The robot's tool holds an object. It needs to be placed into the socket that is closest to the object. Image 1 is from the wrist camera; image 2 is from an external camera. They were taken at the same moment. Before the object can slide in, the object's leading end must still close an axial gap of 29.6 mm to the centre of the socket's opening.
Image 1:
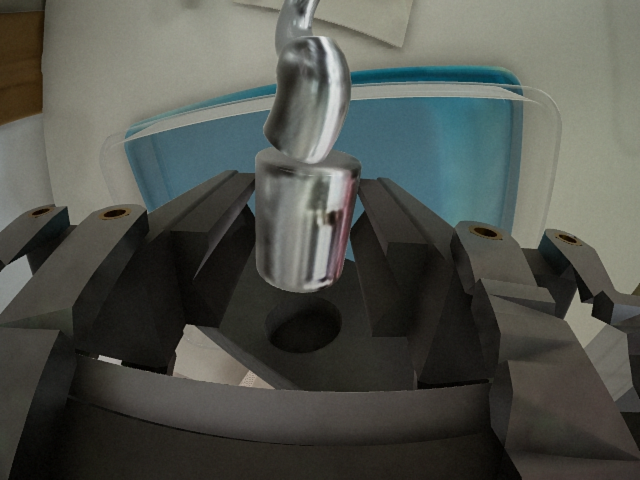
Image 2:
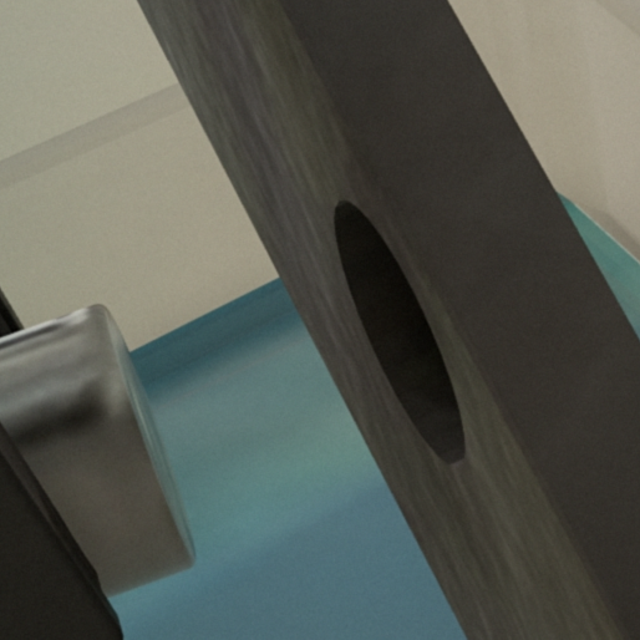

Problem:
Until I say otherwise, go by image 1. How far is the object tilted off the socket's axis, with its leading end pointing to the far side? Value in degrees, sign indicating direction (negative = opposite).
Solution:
0

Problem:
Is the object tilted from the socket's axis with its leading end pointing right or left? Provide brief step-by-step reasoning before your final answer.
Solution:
Leading end at (299,265)
50 mm back along its center line: (312,124)
If it were straight, that would be at (279,126)
The difference has a component of 33.4 px right
At about 3.45 px/mm, that's 33.4 / 3.45 = 9.7 mm
Its rear end leans asin(9.7 / 50) = 11° that way, so its leading end points left
So: left
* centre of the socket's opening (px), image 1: (302,322)
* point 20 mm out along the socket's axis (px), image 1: (296,286)
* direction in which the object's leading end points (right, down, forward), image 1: [-0.11, 0.86, 0.50]
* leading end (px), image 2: (151,433)
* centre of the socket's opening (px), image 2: (398,333)
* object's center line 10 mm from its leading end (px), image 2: (66,464)
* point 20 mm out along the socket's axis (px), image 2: (236,405)
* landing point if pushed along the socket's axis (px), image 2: (390,327)
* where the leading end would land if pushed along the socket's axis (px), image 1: (308,321)
